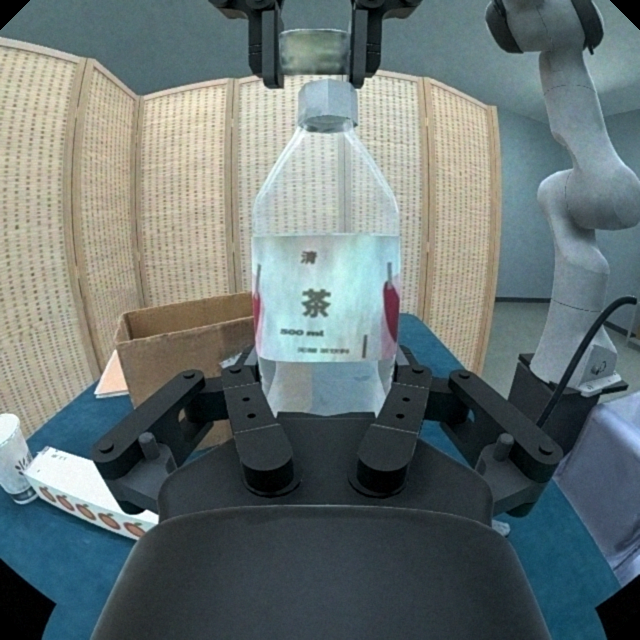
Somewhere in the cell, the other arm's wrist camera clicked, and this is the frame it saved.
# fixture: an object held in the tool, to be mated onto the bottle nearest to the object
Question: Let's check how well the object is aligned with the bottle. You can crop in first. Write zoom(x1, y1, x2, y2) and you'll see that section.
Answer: zoom(240, 0, 390, 150)
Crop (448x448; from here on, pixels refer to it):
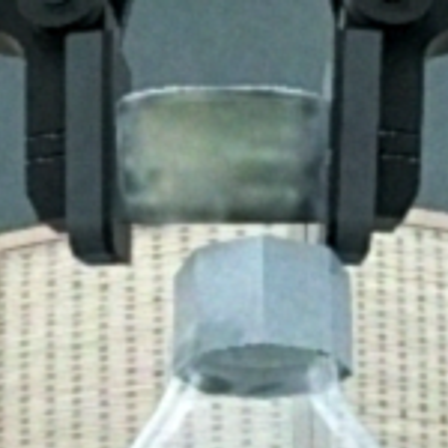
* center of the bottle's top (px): [262, 272]
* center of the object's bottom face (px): [222, 218]
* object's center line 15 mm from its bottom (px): [223, 130]
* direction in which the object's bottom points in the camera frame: [-0.01, 0.63, 0.78]
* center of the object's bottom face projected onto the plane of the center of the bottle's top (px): [223, 272]
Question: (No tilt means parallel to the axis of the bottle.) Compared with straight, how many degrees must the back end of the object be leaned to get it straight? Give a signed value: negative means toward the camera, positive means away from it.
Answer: +33°
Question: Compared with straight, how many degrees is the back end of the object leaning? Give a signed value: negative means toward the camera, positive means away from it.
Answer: -33°
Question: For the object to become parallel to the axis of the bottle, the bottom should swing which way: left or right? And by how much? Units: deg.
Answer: right, 1 degree
